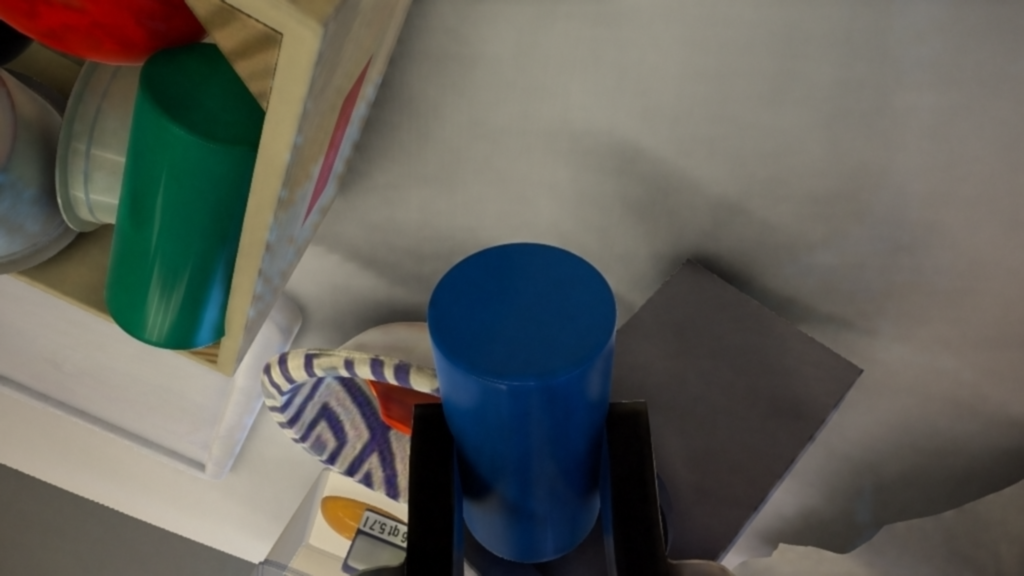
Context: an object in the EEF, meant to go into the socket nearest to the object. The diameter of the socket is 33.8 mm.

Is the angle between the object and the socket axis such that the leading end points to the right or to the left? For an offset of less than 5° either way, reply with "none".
none
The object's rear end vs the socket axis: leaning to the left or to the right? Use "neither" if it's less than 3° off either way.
neither
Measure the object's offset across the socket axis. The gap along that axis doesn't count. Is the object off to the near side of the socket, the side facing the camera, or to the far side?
far
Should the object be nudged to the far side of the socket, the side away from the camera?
No
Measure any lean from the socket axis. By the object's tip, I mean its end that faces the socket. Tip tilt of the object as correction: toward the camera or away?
As correction, the tip should be tilted 9° away from the camera.
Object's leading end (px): (530, 496)
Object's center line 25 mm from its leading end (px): (527, 431)
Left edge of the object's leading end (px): (461, 495)
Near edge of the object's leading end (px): (529, 564)
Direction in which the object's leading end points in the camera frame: [0.04, 0.69, 0.73]
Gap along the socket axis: 5.7 mm
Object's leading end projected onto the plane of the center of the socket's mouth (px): (531, 505)
